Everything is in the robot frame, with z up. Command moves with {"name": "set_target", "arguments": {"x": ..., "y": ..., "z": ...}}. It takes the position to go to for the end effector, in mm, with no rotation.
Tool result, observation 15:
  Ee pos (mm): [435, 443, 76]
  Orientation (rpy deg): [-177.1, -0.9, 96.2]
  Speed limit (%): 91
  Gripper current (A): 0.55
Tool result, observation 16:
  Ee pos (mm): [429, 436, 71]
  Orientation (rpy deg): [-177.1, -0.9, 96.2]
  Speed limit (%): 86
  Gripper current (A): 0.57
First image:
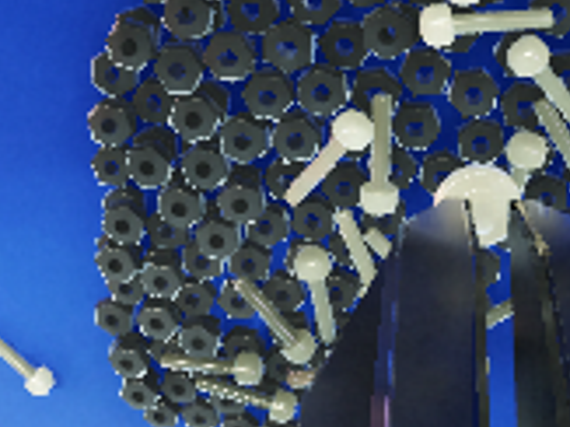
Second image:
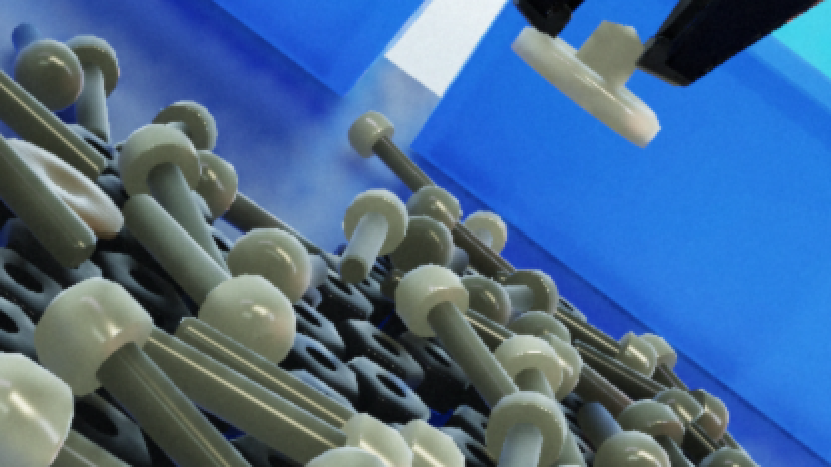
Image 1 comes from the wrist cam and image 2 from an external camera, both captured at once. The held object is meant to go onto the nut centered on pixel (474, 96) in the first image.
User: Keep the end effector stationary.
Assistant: {"name": "set_target", "arguments": {"x": 429, "y": 436, "z": 71}}
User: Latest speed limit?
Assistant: 86%
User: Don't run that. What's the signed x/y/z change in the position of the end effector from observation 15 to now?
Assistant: [-6, -7, -5]
